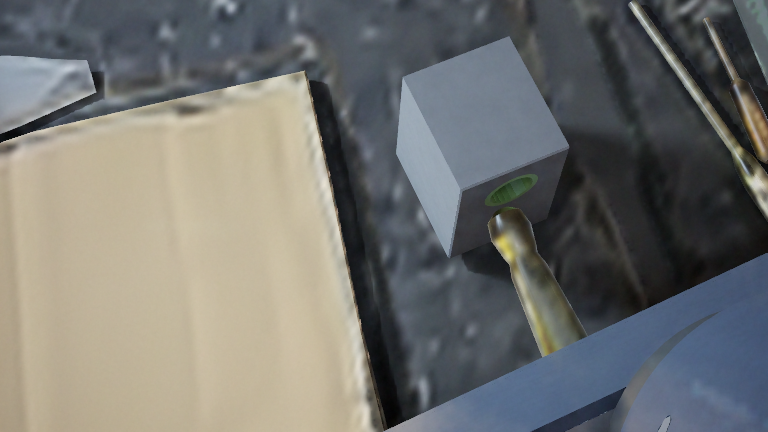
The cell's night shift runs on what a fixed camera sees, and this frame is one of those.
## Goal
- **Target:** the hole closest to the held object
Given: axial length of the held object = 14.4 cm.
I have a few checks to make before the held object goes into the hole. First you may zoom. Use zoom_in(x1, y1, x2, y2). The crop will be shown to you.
zoom_in(410, 130, 630, 350)
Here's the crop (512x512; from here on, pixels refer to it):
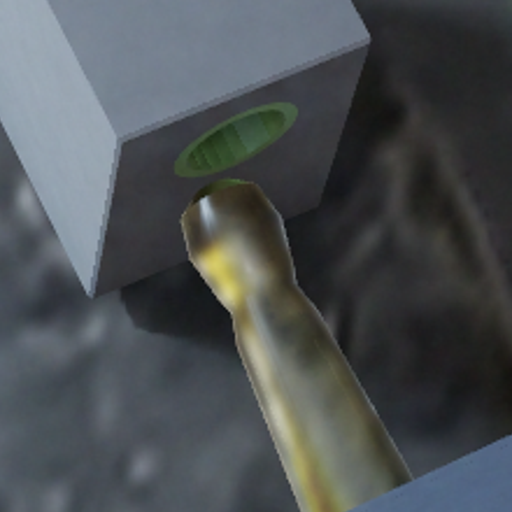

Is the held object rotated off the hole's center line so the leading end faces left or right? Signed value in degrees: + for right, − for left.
3

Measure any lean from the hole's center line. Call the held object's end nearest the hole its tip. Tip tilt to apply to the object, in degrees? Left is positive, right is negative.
+3°

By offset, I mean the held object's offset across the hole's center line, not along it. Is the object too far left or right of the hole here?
left

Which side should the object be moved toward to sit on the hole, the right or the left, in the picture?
right

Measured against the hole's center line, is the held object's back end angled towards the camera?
No

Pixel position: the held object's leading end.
(213, 187)

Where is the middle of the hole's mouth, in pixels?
(235, 140)

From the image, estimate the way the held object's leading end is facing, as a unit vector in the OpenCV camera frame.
[-0.37, -0.88, 0.31]

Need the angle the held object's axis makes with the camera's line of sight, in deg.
74

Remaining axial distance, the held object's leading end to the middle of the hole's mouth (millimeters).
4.1 mm

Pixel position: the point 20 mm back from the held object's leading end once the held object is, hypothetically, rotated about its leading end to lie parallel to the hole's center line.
(293, 342)

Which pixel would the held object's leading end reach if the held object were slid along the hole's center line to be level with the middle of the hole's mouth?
(197, 157)
